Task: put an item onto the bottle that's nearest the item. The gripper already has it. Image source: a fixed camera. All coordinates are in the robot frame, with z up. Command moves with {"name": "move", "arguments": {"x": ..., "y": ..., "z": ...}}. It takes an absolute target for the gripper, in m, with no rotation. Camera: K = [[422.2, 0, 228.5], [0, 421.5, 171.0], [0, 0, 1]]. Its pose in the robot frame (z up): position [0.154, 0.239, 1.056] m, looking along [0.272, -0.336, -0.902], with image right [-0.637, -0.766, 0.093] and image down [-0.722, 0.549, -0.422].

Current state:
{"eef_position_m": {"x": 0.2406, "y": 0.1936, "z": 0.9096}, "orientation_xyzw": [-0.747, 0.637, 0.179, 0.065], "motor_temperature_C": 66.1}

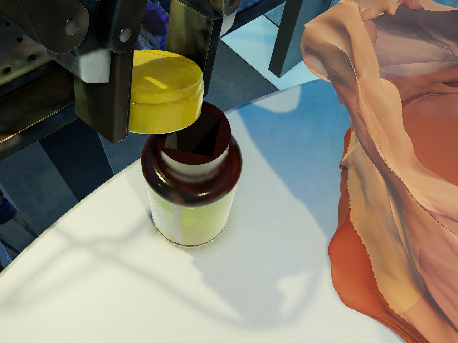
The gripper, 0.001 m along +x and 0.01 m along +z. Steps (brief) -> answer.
Now at {"x": 0.2406, "y": 0.1936, "z": 0.9096}
Move by {"x": 0.0010, "y": 0.0000, "z": 0.0100}
x: 0.2406 + 0.0010 = 0.2416
y: 0.1936 + 0.0000 = 0.1936
z: 0.9096 + 0.0100 = 0.9196
Answer: {"name": "move", "arguments": {"x": 0.2416, "y": 0.1936, "z": 0.9196}}
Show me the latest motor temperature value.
66.1 C
